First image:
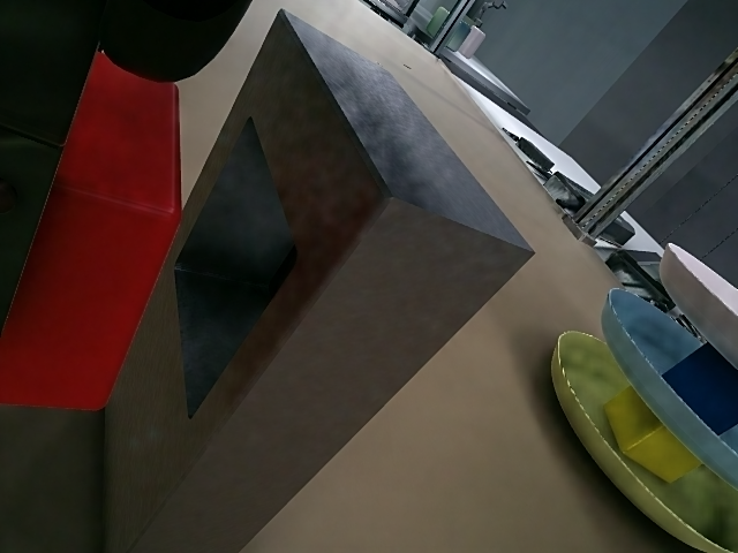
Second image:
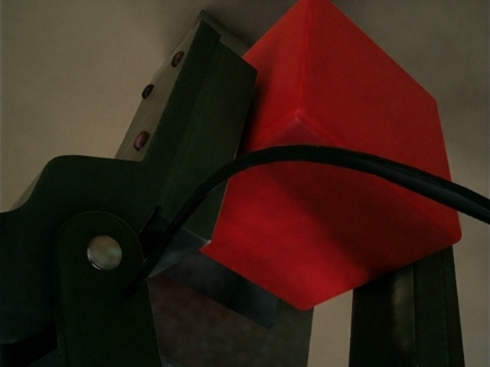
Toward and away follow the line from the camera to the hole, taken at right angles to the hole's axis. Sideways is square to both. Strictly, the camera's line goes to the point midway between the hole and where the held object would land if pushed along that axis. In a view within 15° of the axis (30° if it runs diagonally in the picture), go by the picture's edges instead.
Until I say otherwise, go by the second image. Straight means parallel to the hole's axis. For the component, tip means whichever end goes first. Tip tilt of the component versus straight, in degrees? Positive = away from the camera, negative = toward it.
-4°
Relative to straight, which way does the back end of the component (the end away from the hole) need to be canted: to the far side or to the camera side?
Camera side
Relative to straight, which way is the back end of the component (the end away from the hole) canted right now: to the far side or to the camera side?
Far side
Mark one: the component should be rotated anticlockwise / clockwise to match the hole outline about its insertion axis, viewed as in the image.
clockwise
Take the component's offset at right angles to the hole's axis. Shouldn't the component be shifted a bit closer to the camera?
No
